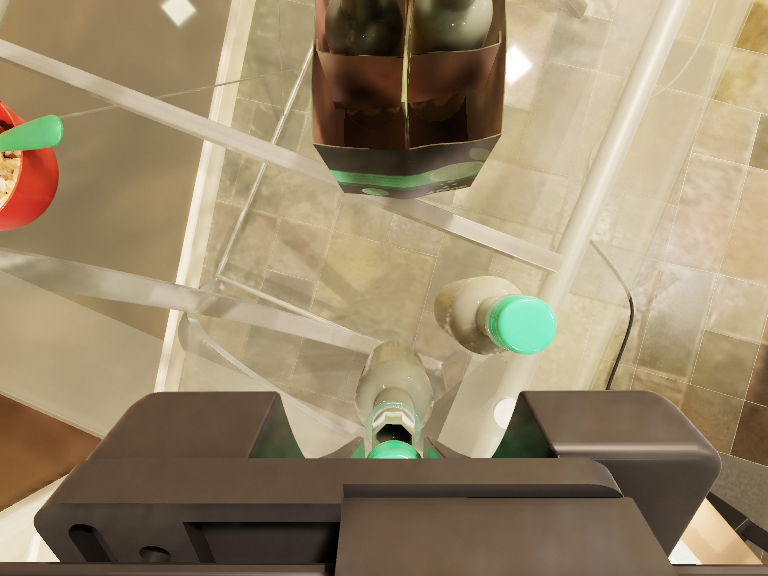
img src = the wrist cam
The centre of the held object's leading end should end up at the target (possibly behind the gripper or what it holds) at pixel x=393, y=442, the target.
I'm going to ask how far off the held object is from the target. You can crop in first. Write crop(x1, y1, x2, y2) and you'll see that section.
crop(330, 390, 460, 520)
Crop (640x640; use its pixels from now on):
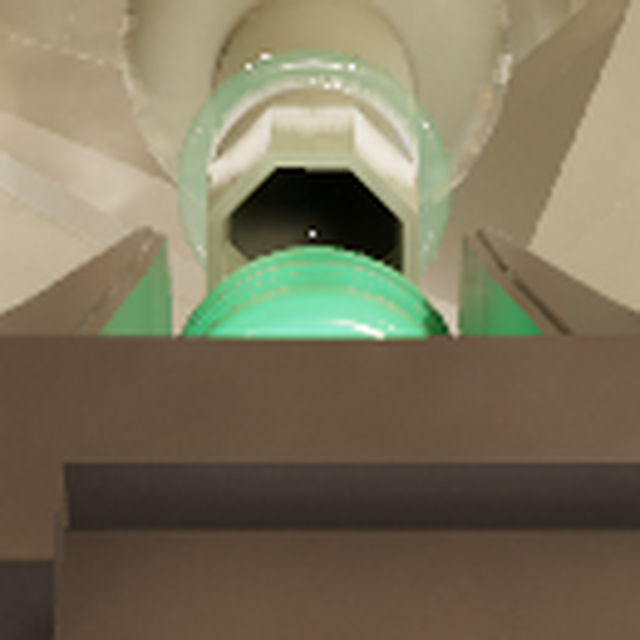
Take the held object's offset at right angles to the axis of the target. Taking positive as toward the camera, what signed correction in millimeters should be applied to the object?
+8.2 mm
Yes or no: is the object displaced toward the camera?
No
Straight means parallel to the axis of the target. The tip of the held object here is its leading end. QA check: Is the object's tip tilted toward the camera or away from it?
The tip is tilted 9.7° away from the camera.
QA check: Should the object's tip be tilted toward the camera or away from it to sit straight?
The tip should be tilted 9.7° toward the camera.
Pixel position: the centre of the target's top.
(311, 258)
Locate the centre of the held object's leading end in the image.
(316, 410)
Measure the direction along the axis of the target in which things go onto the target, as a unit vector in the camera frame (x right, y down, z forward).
[0.03, 0.01, 1.00]
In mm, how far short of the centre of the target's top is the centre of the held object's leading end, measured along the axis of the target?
10.9 mm
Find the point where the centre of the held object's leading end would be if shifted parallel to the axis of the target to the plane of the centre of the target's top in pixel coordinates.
(316, 351)
